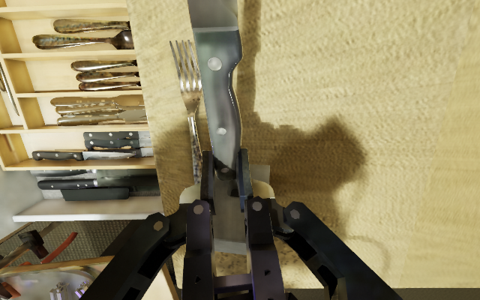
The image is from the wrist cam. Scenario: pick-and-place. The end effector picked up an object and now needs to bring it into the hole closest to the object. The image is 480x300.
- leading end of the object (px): (229, 175)
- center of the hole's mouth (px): (243, 188)
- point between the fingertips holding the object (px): (225, 157)
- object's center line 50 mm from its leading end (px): (226, 131)
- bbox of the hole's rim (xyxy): [226, 178, 260, 199]
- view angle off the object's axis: 33 degrees
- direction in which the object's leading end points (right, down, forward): [0.00, 0.64, 0.77]
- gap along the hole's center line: 4.6 mm
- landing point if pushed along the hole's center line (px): (230, 178)
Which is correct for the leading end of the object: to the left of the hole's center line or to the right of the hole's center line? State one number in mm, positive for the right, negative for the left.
-9.1
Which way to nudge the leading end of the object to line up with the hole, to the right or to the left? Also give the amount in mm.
right, 9.1 mm
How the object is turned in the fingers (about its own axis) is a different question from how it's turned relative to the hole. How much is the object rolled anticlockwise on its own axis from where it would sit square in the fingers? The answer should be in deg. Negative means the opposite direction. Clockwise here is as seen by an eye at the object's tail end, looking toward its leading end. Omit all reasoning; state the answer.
2
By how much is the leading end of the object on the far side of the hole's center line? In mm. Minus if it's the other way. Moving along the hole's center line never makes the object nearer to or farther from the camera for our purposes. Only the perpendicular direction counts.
11.3
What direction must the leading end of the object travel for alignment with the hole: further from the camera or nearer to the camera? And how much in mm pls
nearer, 11.3 mm
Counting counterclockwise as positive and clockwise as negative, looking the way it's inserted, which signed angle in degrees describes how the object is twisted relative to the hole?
15°
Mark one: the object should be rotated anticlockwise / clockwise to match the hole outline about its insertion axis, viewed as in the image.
clockwise
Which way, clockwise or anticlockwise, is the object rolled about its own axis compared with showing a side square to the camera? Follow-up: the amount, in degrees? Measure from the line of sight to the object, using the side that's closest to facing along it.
anticlockwise, 2 degrees
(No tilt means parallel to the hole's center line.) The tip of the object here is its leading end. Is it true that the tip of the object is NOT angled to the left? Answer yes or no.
no
